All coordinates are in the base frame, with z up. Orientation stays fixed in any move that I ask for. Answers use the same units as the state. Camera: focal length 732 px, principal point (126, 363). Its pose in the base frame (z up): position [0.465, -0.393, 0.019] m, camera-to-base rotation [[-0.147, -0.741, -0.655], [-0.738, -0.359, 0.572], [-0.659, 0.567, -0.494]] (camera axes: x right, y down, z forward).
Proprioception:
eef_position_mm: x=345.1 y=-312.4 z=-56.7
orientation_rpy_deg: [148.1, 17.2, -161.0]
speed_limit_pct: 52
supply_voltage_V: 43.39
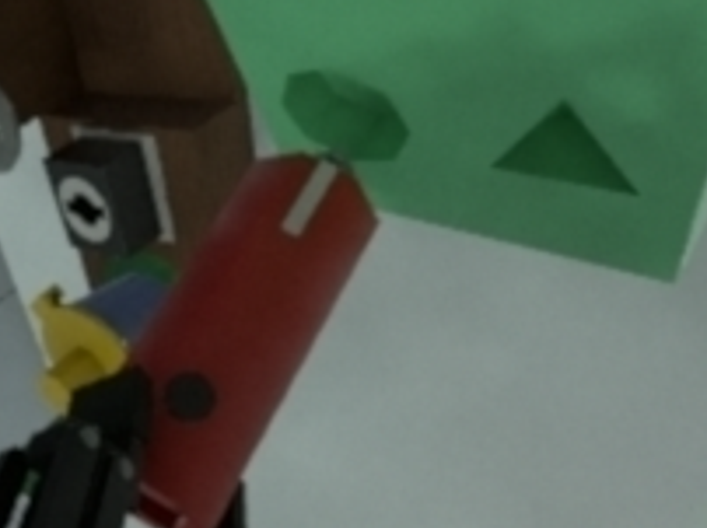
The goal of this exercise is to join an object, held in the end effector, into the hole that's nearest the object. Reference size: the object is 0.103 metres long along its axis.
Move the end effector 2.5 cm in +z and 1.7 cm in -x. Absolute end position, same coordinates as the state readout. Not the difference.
x=328.1 y=-312.4 z=-31.7
